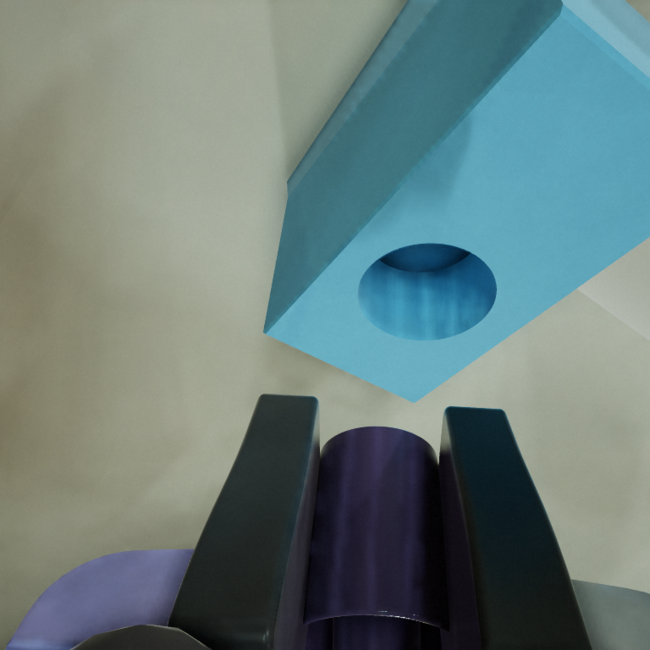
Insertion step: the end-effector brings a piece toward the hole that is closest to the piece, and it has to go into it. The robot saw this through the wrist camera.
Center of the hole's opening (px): (426, 295)
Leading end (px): (377, 458)
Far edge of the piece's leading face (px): (380, 487)
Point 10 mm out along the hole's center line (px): (428, 344)
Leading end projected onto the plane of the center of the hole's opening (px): (380, 306)
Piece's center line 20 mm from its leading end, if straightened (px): (375, 618)
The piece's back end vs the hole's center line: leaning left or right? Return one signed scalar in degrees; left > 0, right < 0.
0
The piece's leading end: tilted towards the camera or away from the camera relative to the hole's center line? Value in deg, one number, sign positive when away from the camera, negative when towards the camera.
2
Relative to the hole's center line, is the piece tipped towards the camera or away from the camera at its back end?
Towards
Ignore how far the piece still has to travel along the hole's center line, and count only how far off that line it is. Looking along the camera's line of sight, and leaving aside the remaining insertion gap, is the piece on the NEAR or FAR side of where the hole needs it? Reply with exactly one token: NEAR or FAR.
FAR
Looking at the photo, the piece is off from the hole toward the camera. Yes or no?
No
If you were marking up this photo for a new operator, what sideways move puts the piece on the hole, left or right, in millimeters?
Right, 7.3 mm
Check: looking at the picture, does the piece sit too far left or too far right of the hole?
Too far left
